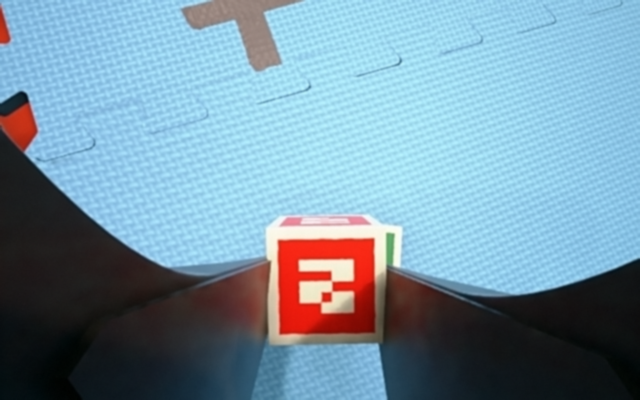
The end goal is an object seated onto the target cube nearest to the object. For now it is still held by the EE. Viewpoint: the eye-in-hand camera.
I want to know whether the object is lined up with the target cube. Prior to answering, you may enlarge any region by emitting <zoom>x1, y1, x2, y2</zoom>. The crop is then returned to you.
<zoom>150, 60, 490, 400</zoom>
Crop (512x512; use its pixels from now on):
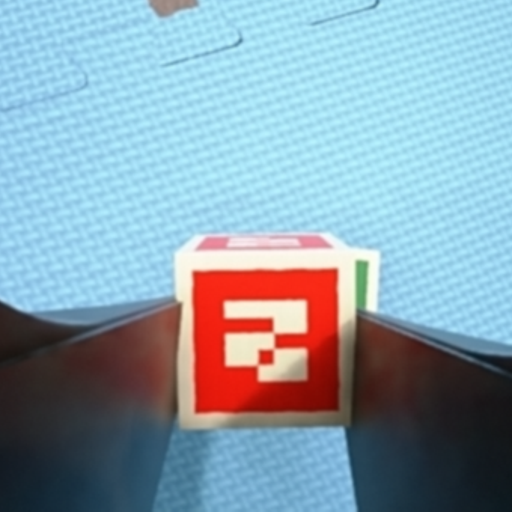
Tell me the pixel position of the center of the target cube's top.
[322, 301]
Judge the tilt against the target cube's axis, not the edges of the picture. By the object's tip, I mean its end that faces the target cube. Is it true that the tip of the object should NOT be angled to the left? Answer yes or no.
no
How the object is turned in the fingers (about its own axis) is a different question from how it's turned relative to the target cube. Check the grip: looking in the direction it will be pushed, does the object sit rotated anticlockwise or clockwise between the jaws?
It sits rotated anticlockwise between the jaws.
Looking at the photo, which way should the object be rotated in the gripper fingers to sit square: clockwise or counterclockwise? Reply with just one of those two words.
clockwise
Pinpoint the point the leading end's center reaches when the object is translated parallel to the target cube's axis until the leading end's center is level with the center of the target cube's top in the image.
[251, 301]
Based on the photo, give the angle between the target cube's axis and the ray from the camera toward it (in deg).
16.0°
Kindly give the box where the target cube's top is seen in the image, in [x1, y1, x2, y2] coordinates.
[259, 237, 380, 366]
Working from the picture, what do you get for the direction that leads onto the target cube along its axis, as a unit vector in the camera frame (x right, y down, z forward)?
[-0.16, 0.17, 0.97]
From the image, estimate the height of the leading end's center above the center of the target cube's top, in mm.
20.0 mm
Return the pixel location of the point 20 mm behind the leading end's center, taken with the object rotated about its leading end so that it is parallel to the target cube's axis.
[279, 300]
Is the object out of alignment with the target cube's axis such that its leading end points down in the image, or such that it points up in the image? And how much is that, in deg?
Up, 13.3°
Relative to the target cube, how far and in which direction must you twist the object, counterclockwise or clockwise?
Twist it 7.6° clockwise.
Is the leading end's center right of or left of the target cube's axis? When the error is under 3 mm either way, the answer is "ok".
Left
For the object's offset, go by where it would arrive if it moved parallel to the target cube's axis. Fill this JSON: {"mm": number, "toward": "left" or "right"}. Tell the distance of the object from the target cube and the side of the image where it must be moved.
{"mm": 20.5, "toward": "right"}
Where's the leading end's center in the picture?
[263, 301]
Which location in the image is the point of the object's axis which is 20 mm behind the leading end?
[264, 322]
